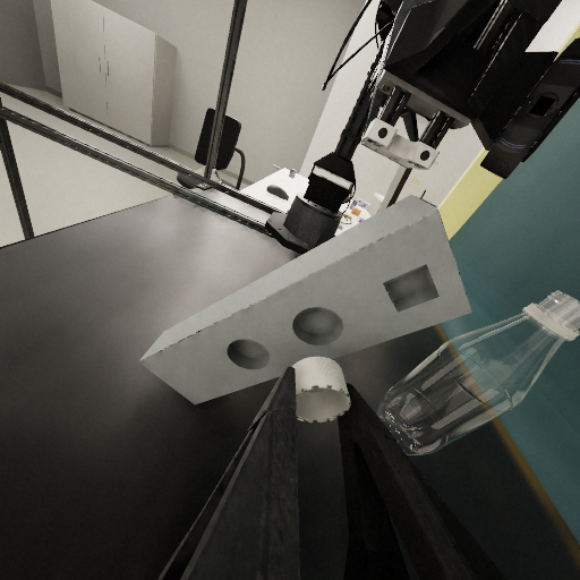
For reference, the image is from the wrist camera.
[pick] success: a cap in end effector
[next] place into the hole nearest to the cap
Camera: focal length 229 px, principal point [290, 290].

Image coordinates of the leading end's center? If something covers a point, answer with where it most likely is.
[314, 374]
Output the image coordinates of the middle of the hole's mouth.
[317, 327]
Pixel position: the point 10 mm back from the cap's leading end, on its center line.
[317, 390]
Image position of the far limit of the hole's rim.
[317, 345]
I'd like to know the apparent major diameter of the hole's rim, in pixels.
50
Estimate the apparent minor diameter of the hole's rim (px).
38
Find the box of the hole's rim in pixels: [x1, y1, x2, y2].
[292, 307, 343, 345]
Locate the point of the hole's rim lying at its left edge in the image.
[292, 326]
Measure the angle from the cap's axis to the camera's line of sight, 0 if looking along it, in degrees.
53
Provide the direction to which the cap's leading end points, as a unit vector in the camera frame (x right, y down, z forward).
[-0.03, -0.53, 0.85]
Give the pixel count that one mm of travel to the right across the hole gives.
1.6
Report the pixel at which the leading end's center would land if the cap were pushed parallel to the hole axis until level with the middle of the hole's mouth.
[315, 340]
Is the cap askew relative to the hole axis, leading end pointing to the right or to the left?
Left
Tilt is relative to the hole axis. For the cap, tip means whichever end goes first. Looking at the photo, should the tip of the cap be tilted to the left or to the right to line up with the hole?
To the right.
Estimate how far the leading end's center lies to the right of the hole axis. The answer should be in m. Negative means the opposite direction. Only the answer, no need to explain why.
-0.0009
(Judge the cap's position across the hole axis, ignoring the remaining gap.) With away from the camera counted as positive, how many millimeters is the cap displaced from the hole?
11.0 mm
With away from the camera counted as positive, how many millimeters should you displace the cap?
-11.0 mm
